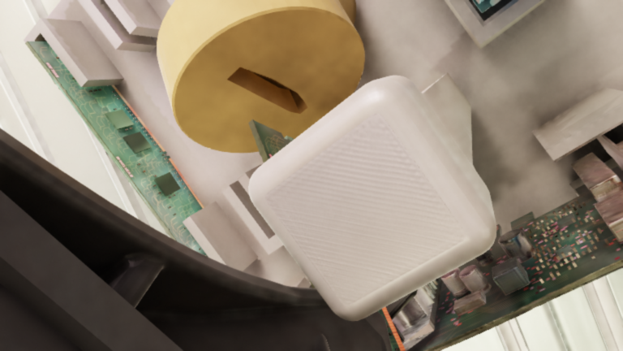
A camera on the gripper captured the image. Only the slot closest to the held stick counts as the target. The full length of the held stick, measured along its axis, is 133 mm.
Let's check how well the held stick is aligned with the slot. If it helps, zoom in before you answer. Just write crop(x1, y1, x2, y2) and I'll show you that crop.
crop(150, 40, 320, 210)
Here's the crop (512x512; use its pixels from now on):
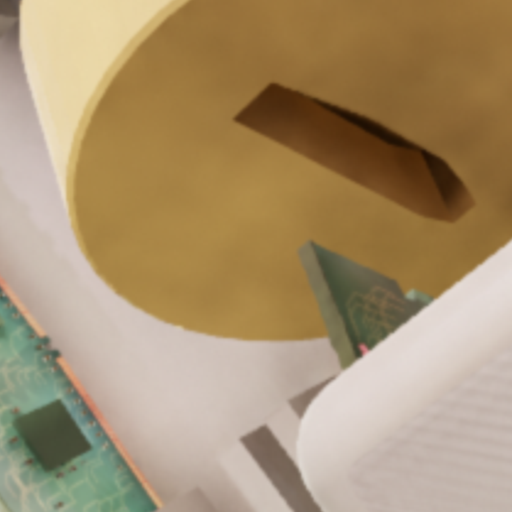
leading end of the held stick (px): [400, 289]
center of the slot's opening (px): [373, 157]
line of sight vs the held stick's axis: 56°
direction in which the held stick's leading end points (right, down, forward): [-0.36, -0.81, 0.47]
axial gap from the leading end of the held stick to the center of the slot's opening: 17 mm
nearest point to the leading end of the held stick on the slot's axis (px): [426, 278]
